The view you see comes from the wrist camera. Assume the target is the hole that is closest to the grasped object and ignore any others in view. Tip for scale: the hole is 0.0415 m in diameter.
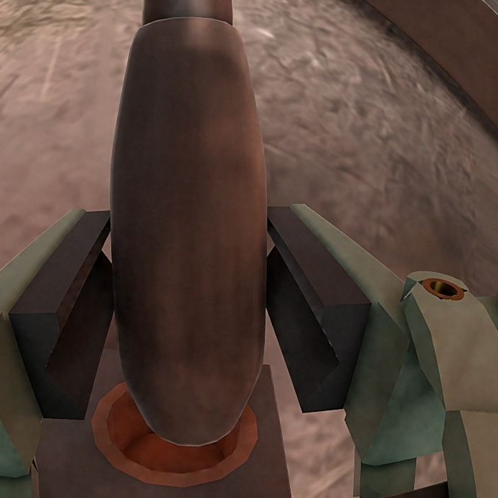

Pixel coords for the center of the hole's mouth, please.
(175, 420)
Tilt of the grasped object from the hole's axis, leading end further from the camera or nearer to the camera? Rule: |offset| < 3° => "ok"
ok
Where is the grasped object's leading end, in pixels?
(192, 415)
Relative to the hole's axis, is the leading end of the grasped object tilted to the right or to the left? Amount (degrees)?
4° right
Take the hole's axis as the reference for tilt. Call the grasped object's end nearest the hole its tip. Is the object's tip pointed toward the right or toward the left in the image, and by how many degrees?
Toward the right, 4°
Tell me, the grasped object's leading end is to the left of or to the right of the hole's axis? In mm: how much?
5.1 mm right
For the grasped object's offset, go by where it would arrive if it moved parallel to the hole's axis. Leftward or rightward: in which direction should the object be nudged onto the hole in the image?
Leftward
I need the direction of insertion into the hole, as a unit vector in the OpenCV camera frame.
[-0.08, 0.91, 0.41]
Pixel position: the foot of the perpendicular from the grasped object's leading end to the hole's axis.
(175, 414)
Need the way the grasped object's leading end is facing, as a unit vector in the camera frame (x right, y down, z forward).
[0.00, 0.90, 0.43]
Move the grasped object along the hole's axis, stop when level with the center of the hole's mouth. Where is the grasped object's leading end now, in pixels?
(191, 422)
